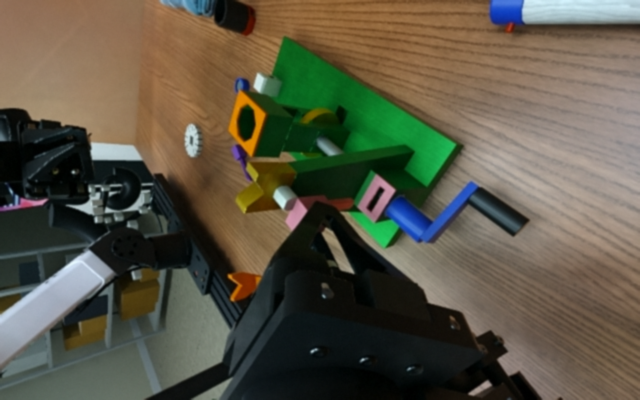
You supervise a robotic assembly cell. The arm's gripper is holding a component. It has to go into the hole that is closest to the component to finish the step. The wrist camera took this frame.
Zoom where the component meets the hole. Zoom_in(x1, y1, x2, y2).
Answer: zoom_in(300, 150, 420, 270)
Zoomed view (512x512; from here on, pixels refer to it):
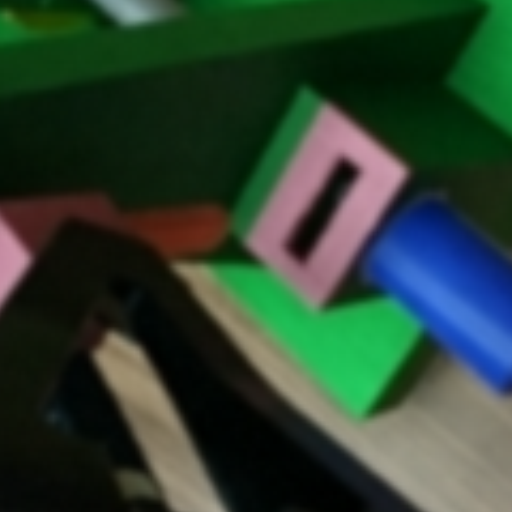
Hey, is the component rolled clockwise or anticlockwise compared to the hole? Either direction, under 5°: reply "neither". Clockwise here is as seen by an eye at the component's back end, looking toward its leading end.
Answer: neither
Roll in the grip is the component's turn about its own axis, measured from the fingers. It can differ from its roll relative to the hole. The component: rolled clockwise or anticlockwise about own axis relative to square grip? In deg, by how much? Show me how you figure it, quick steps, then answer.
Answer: Across its leading end, its midline runs from [196, 249] to [210, 265]
Square in the fingers, that would run from [197, 249] to [210, 265]
So it's rolled about 2° anticlockwise
=> 2° anticlockwise
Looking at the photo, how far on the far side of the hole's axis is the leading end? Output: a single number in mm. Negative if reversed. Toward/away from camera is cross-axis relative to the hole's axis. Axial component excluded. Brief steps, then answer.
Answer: Leading end at [203, 257], hole at [320, 209]
Gap along the axis ≈ 30.0 mm
Pushed straight in, it lands at [313, 241]
Its miss has a component of 11.8 px further from the camera
Scale that way ≈ 4.64 px/mm
Offset = 11.8 / 4.64 = 2.5 mm
=> 2.5
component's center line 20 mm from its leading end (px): [115, 270]
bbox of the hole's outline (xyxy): [283, 152, 360, 264]
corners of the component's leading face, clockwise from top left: [224, 204], [238, 220], [183, 308], [170, 292]
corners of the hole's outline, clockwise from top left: [338, 152], [360, 171], [303, 264], [283, 245]
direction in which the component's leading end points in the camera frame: [0.73, -0.07, 0.68]
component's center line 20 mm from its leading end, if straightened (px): [117, 270]
